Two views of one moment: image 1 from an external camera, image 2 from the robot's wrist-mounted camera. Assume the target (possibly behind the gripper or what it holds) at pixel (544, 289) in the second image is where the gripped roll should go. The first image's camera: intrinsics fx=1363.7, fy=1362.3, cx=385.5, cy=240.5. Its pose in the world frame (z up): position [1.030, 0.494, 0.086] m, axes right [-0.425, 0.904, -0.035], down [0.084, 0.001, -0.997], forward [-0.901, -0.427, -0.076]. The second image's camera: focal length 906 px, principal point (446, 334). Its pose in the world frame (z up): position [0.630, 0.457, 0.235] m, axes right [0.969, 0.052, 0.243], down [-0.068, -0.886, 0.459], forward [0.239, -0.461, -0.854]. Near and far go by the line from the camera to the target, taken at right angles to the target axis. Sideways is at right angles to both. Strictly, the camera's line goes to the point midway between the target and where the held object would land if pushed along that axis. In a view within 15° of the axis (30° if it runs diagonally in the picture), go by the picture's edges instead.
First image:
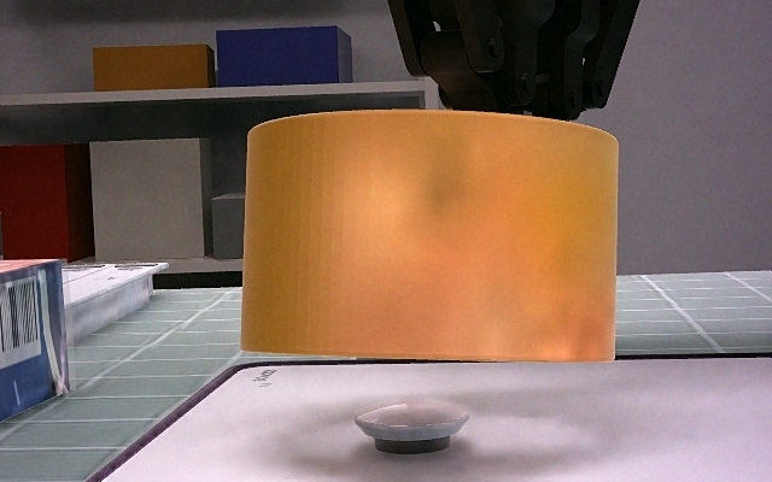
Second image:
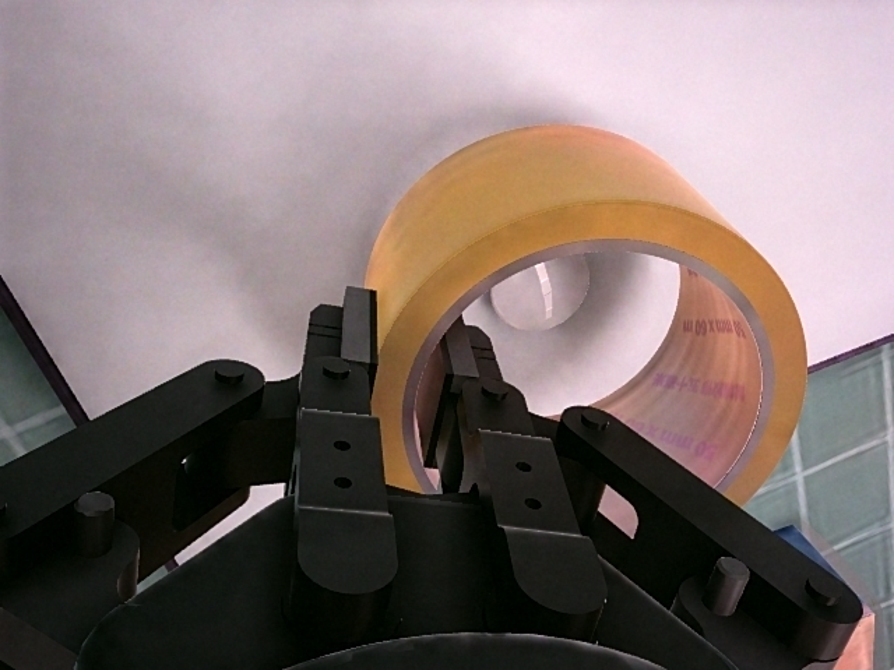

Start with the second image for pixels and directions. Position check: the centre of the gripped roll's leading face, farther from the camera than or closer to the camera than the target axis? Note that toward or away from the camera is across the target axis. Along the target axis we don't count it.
Closer
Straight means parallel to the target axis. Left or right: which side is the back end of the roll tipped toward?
Left
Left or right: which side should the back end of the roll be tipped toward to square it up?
Right
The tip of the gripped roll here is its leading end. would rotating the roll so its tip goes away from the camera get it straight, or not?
no
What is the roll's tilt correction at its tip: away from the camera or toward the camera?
The tip needs 6° toward the camera.
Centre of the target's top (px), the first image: (410, 403)
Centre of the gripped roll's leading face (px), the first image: (426, 357)
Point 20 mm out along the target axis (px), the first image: (408, 325)
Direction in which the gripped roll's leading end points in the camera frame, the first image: [-0.03, 1.00, -0.07]
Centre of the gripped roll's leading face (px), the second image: (542, 299)
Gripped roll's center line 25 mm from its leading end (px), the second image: (560, 344)
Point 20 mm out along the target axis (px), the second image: (570, 321)
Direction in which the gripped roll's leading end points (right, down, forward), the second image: [-0.09, -0.47, 0.88]
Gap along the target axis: 11 mm
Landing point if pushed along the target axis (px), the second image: (528, 282)
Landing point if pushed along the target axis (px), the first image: (428, 400)
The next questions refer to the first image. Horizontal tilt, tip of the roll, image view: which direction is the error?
Left
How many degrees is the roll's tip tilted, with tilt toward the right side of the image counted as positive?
-3°
